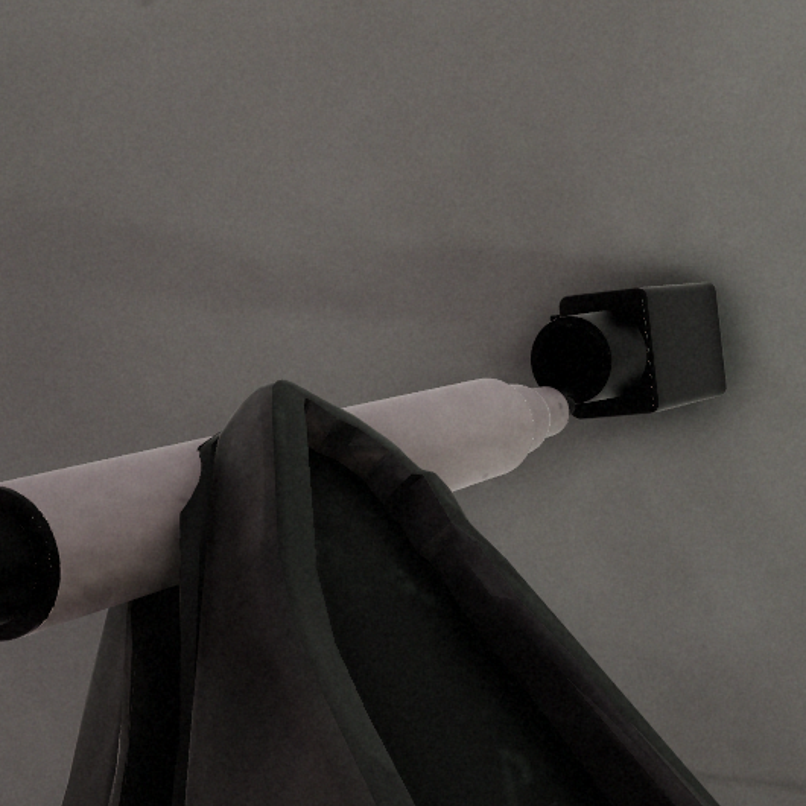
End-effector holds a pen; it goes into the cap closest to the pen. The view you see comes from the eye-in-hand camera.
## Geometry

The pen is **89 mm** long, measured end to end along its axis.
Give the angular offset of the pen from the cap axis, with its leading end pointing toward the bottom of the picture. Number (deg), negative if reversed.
-1

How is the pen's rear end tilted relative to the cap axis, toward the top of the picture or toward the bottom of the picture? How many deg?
1° down

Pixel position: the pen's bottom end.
[568, 405]

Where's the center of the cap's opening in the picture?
[569, 360]

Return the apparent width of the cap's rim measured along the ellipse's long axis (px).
72

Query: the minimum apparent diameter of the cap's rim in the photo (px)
65

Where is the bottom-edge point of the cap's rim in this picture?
[576, 395]

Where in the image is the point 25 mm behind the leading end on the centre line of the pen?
[456, 436]

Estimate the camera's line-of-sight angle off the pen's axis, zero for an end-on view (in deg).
25

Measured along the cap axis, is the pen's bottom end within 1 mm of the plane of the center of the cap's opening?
No

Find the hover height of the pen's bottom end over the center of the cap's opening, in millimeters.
3

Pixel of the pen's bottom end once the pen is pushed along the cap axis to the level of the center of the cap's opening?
[579, 402]
